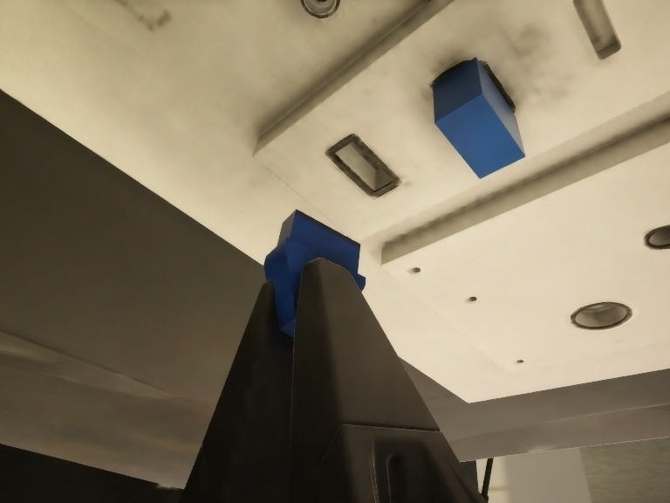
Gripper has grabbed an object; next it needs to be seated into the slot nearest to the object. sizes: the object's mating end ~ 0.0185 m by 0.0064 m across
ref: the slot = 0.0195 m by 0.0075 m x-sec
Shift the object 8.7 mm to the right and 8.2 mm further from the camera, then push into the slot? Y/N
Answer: No. Roll the object 12.5 deg clockwise, as seen from its tail end. Then make that move, and slide it straight in.
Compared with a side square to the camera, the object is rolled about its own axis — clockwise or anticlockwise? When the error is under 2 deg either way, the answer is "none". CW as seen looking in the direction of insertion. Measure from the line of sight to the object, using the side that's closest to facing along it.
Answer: clockwise
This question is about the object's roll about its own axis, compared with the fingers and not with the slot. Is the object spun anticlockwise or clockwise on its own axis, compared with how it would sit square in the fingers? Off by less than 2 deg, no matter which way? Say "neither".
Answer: anticlockwise
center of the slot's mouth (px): (364, 168)
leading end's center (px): (322, 233)
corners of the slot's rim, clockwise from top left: (333, 153), (352, 141), (393, 182), (374, 192)
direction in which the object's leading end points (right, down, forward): [0.11, -0.79, 0.61]
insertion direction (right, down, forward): [0.11, -0.77, 0.62]
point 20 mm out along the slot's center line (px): (358, 216)
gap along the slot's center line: 35.1 mm
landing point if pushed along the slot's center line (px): (338, 142)
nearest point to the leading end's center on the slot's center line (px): (354, 259)
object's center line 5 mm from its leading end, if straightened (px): (319, 249)
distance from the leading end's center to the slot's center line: 12.0 mm
